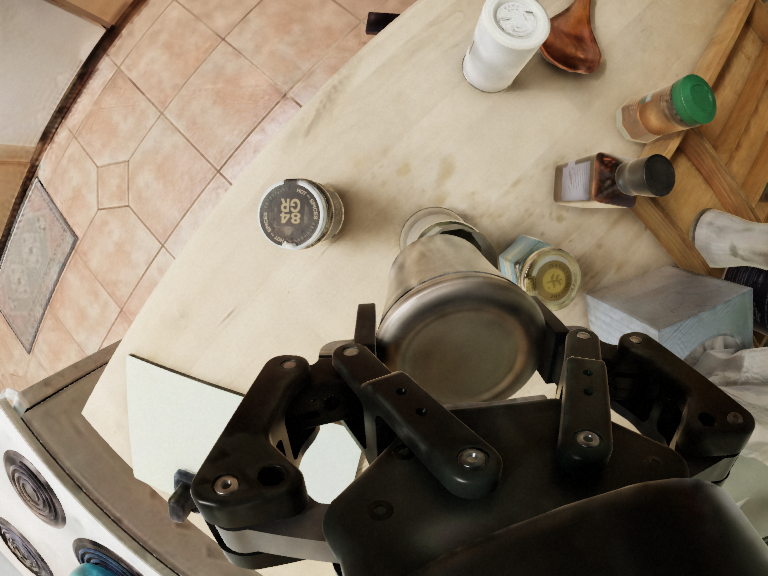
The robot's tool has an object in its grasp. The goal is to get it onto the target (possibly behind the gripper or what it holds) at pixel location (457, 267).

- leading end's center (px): x=438, y=279
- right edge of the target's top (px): x=498, y=268
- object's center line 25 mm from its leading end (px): x=447, y=307
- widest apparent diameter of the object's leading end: 100 px
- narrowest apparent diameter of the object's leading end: 86 px
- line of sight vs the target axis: 11°
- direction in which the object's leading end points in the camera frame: [-0.04, -0.49, 0.87]
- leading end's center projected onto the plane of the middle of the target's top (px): x=436, y=276
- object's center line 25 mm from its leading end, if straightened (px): x=442, y=289
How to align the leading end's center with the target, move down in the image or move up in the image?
up
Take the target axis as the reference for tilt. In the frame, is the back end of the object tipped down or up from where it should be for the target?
down
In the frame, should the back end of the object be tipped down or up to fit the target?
up
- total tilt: 19°
